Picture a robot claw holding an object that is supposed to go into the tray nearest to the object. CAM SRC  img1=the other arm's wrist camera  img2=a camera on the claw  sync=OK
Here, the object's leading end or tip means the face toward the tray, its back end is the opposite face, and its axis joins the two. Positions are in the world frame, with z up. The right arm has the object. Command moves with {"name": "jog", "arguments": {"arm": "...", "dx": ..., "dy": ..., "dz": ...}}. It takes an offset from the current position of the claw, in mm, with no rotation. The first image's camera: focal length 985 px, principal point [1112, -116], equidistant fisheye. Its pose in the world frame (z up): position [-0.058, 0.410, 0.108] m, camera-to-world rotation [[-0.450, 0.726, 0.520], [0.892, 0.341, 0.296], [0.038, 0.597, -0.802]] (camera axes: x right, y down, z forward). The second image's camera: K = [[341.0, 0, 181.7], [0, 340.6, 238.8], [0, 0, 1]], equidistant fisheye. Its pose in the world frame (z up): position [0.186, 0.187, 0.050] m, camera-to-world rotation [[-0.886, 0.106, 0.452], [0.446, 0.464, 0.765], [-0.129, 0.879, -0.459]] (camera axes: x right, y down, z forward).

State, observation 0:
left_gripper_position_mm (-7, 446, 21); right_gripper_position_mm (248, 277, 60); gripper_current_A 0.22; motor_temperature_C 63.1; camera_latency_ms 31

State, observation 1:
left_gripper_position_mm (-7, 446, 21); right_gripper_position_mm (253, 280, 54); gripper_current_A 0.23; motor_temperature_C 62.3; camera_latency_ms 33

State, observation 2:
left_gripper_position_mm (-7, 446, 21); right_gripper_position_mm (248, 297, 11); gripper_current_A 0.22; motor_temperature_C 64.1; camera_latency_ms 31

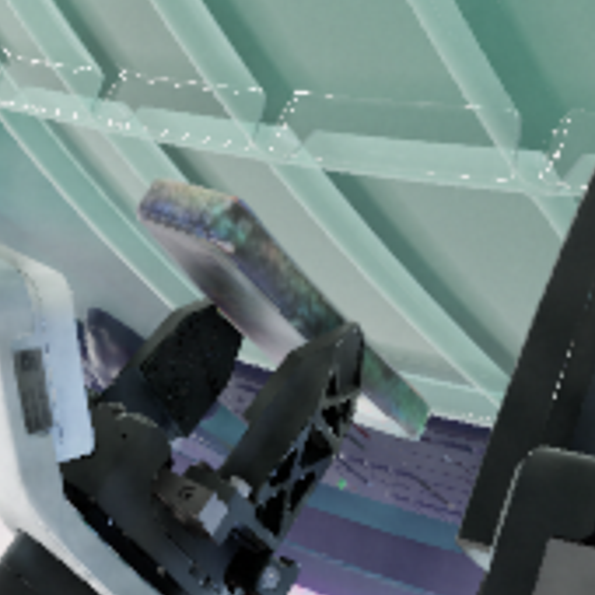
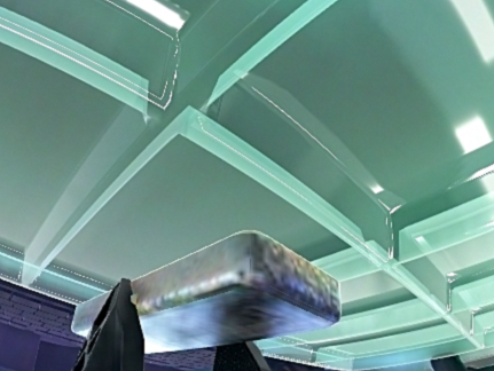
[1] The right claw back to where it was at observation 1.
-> {"name": "jog", "arguments": {"arm": "right", "dx": 5, "dy": -17, "dz": 43}}
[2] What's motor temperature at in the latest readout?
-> 64.1 C
